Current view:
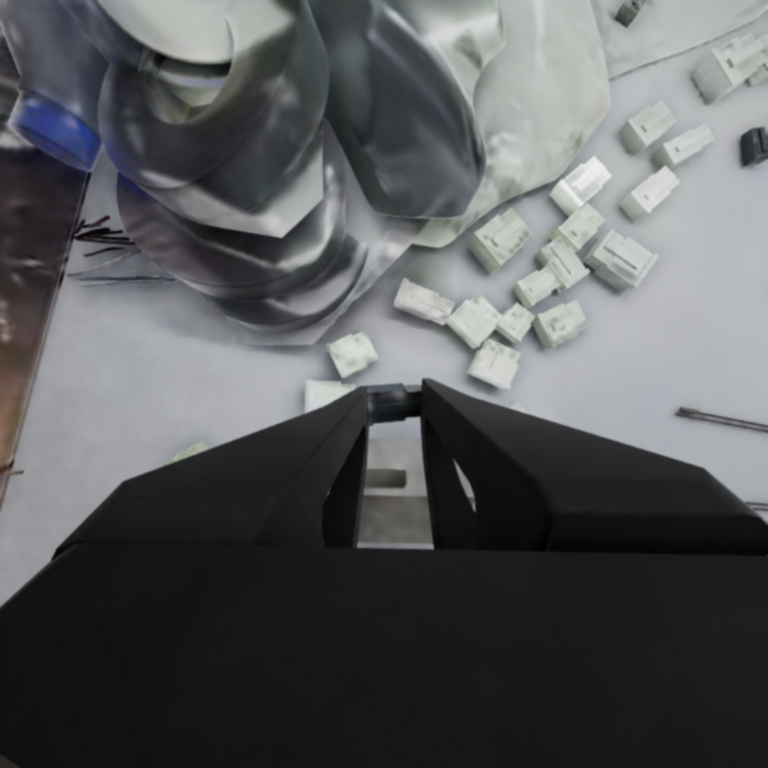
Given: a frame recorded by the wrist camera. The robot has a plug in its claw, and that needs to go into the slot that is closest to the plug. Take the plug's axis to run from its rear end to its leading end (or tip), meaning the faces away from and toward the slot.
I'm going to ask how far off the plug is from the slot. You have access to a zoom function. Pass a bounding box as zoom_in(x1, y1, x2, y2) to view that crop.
zoom_in(320, 380, 480, 540)
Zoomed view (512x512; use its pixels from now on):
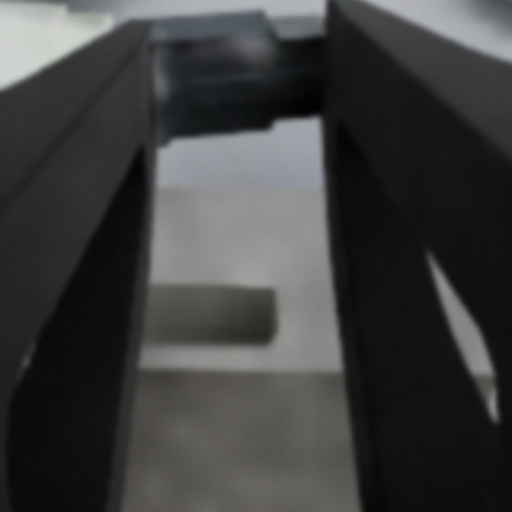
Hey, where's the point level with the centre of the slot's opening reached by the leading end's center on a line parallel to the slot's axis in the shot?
(229, 314)
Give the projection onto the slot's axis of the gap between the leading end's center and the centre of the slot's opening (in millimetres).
28 mm
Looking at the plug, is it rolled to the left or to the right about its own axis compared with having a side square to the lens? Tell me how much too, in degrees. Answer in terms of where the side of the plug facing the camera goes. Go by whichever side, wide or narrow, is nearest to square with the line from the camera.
right, 13°
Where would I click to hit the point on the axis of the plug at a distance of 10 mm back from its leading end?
(239, 41)
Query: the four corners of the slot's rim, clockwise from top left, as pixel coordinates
(98, 282), (275, 285), (280, 347), (89, 343)
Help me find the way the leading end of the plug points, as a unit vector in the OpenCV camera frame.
[-0.01, 0.90, 0.43]
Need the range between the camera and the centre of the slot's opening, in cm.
12.6 cm
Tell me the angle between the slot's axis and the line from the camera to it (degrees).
43°
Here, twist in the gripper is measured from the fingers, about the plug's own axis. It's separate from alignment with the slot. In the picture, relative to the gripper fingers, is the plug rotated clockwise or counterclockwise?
It's rotated counterclockwise.
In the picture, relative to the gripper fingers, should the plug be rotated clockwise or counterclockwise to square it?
It should be rotated clockwise.
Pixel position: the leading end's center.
(237, 124)
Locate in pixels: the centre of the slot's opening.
(185, 313)
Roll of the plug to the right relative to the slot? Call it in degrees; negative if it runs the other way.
+11
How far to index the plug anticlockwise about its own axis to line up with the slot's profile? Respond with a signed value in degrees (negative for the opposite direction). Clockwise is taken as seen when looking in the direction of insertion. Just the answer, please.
-11
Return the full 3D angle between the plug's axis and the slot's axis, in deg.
5°
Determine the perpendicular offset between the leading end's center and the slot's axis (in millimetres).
5 mm
